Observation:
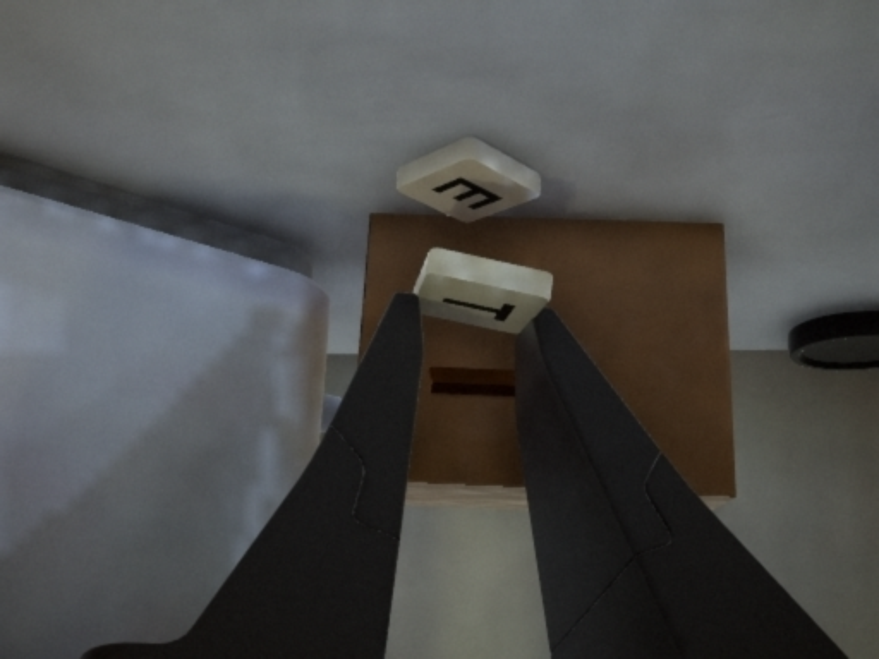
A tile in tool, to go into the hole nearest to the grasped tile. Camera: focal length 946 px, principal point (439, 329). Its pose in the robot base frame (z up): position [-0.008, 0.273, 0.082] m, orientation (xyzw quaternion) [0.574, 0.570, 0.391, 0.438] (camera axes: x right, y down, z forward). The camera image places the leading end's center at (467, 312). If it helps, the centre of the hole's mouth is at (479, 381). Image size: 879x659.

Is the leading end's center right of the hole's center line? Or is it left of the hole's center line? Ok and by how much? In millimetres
1.9 mm left
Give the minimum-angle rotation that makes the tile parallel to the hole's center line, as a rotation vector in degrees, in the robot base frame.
[0, -1, 12]
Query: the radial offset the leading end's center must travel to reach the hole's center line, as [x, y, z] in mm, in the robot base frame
[0.0, 2.3, 5.3]
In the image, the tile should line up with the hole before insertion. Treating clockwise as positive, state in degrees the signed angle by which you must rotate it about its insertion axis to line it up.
-6°
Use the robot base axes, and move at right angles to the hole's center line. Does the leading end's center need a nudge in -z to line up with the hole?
No
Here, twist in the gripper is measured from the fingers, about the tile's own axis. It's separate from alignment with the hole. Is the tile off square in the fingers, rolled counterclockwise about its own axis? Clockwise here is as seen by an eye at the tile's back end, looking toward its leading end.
No
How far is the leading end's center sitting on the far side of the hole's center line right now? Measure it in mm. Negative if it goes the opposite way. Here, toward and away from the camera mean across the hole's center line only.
5.4
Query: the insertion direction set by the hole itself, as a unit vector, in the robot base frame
[1.00, 0.00, 0.00]
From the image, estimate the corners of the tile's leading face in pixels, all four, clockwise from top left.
(413, 287), (524, 311), (520, 336), (408, 312)
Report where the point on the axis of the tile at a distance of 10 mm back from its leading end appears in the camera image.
(479, 292)
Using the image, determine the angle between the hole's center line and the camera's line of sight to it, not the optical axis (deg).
15
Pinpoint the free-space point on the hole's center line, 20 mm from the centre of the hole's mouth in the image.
(479, 351)
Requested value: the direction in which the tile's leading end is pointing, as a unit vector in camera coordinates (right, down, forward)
[-0.16, 0.29, 0.94]
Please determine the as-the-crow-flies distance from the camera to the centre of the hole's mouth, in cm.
18.1 cm
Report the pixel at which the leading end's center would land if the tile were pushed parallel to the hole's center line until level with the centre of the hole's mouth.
(469, 354)
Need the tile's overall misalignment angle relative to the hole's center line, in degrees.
12
